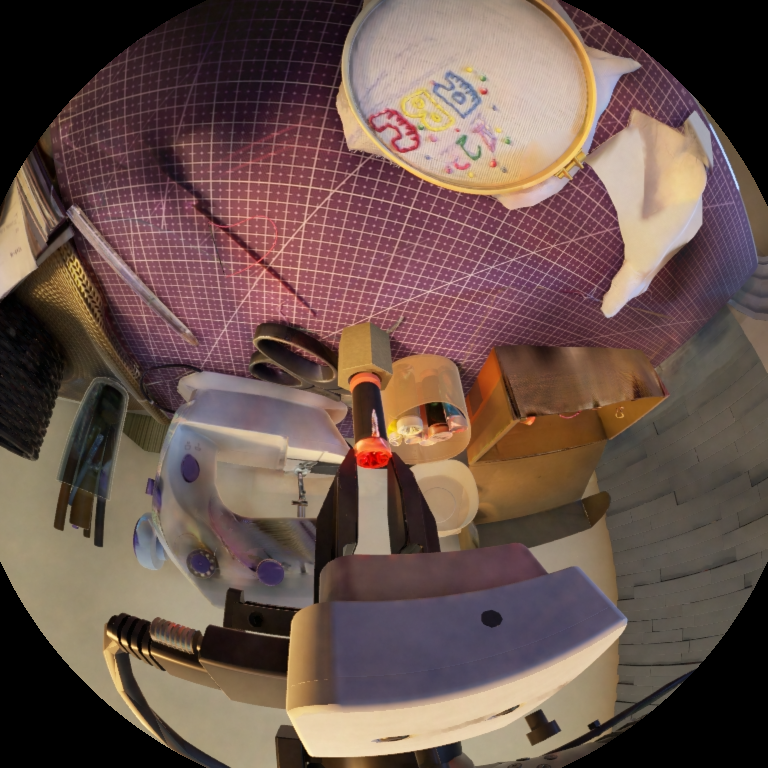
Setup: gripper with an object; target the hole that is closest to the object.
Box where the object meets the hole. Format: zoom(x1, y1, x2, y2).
zoom(270, 310, 480, 520)
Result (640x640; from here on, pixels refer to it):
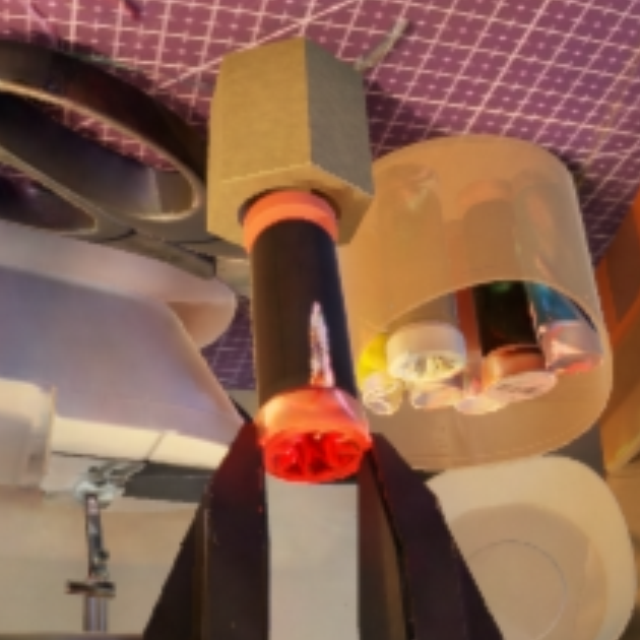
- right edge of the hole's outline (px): x=341, y=213
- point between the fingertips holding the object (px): x=310, y=434
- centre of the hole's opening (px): x=289, y=215
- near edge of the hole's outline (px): x=288, y=185

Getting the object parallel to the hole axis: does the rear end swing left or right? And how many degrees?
left, 2°
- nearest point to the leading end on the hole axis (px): x=290, y=242
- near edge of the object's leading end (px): x=288, y=190

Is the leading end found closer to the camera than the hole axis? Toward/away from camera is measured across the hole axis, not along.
yes

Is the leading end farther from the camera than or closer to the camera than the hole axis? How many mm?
closer, 7 mm
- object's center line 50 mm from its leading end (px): x=311, y=431
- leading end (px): x=290, y=224
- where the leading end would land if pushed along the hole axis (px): x=289, y=197
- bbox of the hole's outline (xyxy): [237, 186, 341, 242]

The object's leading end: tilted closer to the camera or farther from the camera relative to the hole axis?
farther

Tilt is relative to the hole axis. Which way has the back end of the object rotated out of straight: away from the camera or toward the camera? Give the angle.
Toward the camera, 14°
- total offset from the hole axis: 7 mm
